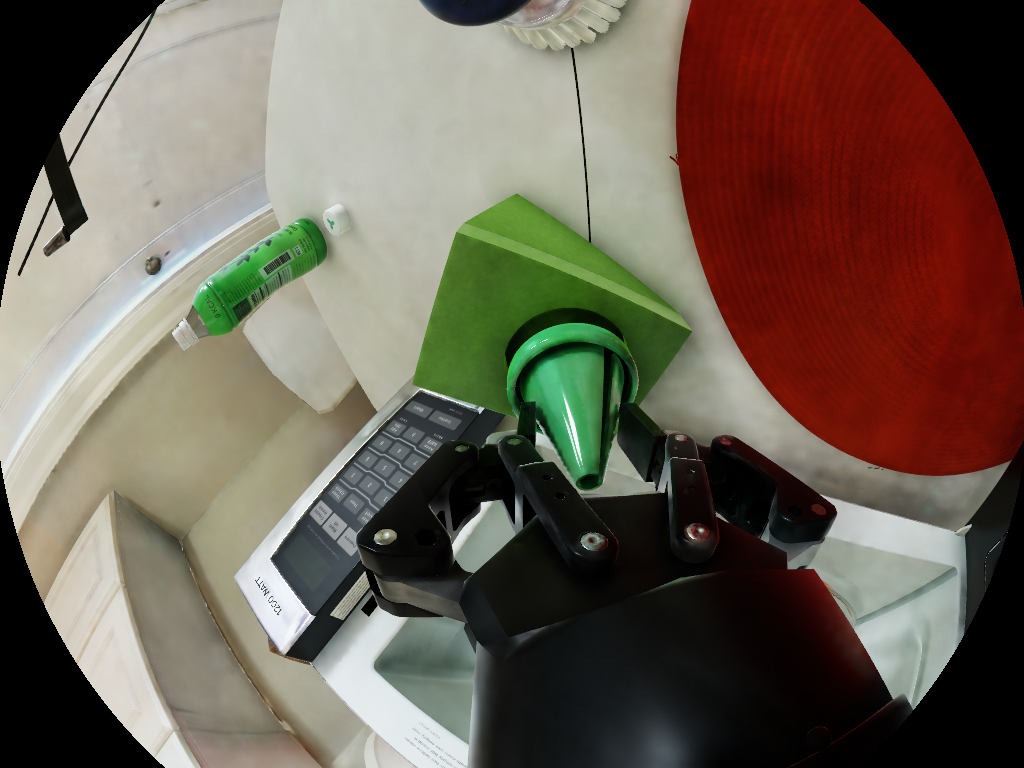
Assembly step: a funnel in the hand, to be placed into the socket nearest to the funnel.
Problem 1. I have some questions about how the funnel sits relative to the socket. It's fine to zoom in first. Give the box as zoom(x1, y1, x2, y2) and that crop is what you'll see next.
zoom(440, 200, 750, 510)
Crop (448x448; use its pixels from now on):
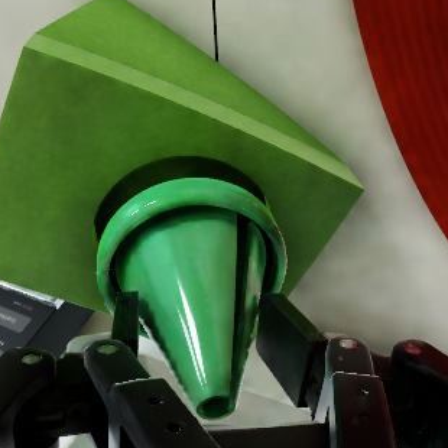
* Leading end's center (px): (190, 260)
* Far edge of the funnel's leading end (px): (199, 327)
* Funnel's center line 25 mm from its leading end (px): (198, 304)
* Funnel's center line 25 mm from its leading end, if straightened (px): (197, 305)
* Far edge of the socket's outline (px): (193, 305)
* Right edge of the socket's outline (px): (272, 225)
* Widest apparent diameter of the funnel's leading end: 184 px
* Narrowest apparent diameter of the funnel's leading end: 150 px
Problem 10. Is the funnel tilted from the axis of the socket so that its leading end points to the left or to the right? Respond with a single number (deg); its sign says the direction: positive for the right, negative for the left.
-1
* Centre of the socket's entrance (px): (183, 238)
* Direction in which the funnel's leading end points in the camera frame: [0.02, -0.59, 0.80]
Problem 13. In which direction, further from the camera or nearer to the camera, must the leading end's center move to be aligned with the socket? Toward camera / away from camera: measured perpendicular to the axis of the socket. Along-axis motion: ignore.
Nearer
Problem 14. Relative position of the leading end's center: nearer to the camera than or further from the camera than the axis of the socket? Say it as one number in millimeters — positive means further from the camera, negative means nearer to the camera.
3.1
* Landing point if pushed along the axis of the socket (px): (188, 244)
